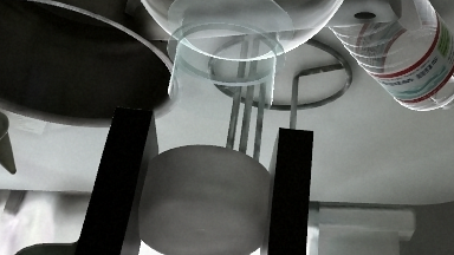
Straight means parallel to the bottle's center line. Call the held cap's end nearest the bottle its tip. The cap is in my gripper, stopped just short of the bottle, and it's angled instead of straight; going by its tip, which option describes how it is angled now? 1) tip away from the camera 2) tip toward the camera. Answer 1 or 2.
1
